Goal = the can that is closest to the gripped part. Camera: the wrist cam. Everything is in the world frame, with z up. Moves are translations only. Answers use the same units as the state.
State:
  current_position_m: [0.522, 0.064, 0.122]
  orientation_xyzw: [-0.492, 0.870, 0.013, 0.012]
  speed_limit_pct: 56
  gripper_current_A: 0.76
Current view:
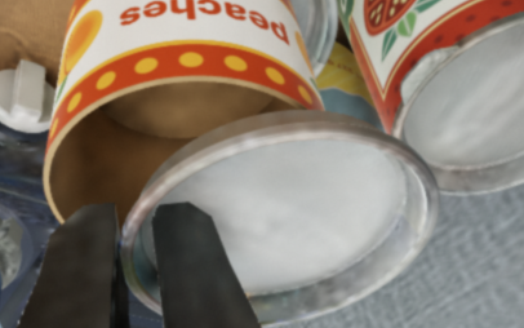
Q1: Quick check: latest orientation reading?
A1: [-0.492, 0.870, 0.013, 0.012]

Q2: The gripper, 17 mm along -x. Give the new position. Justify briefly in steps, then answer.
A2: Now at [0.522, 0.064, 0.122]
Move by [-0.017, 0.000, 0.000]
x: 0.522 - 0.017 = 0.505
y: 0.064 + 0.000 = 0.064
z: 0.122 + 0.000 = 0.122
Final answer: [0.505, 0.064, 0.122]

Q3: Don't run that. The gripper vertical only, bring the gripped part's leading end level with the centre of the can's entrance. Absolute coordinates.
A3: [0.522, 0.064, 0.114]
